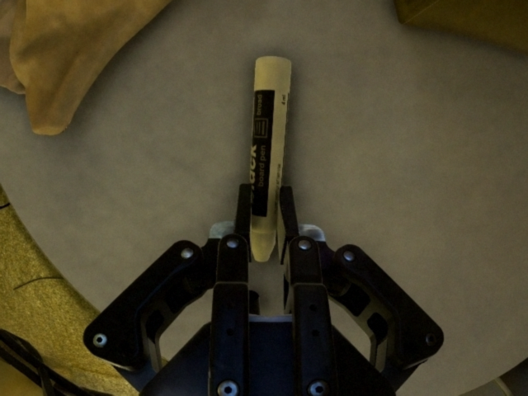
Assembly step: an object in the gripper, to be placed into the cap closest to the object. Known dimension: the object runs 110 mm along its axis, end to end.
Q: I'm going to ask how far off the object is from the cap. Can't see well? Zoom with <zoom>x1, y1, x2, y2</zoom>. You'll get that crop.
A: <zoom>170, 180, 320, 330</zoom>
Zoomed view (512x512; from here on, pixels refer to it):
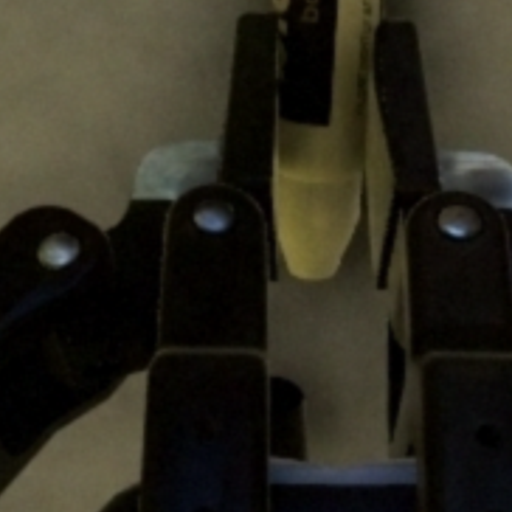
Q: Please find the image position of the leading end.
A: x=311, y=269
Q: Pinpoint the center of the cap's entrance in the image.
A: x=263, y=397
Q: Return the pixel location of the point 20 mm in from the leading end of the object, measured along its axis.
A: x=318, y=159
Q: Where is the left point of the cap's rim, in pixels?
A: x=223, y=396
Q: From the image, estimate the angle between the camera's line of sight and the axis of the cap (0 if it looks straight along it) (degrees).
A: 56
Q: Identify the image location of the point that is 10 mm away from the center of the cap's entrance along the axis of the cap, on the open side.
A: x=263, y=351
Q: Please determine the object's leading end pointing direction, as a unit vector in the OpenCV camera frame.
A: [-0.06, 0.97, 0.24]
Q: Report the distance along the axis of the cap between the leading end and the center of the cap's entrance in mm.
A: 25 mm
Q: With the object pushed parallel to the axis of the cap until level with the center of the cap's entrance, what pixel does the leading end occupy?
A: x=308, y=392
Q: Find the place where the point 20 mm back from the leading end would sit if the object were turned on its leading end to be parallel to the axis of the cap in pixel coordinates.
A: x=314, y=158
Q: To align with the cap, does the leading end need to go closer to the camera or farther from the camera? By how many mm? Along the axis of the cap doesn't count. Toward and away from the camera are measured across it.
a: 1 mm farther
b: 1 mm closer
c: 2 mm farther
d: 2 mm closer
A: d
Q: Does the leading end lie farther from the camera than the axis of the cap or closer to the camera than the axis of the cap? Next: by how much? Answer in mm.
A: 2 mm farther
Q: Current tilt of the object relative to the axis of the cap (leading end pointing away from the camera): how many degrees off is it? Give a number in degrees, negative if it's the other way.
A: 2
